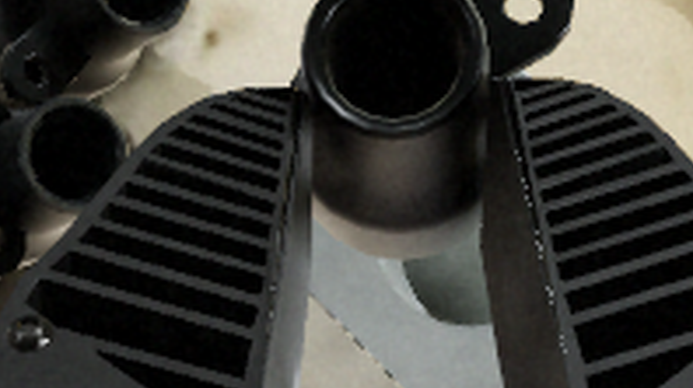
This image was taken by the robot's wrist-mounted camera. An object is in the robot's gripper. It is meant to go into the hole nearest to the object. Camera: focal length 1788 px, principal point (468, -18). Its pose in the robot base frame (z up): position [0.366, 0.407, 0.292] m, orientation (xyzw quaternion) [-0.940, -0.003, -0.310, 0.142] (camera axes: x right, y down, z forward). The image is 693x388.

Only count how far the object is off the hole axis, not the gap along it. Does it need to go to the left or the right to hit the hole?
right
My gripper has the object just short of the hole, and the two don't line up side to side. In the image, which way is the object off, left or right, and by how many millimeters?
Left, 3.1 mm
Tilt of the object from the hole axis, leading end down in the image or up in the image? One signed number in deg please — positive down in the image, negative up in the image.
5
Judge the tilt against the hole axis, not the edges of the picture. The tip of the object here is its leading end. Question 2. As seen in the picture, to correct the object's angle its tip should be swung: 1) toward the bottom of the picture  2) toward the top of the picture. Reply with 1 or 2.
2
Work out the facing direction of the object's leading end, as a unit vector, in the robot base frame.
[0.57, -0.07, -0.82]
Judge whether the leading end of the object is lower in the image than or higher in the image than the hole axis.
higher
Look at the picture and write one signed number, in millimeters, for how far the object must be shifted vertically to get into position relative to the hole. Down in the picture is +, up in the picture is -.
+4.1 mm
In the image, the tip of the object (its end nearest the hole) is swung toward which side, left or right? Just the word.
left
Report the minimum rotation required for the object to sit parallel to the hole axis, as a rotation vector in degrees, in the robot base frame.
[3, -9, 3]
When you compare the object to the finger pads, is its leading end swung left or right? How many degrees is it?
2° right
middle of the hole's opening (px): (471, 226)
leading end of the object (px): (402, 151)
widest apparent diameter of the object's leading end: 220 px
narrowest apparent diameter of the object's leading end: 211 px
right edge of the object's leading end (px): (512, 153)
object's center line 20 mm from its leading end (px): (398, 106)
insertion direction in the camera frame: [0.13, 0.26, 0.96]
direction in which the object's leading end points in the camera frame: [-0.01, 0.34, 0.94]
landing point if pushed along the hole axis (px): (449, 198)
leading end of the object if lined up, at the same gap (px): (427, 185)
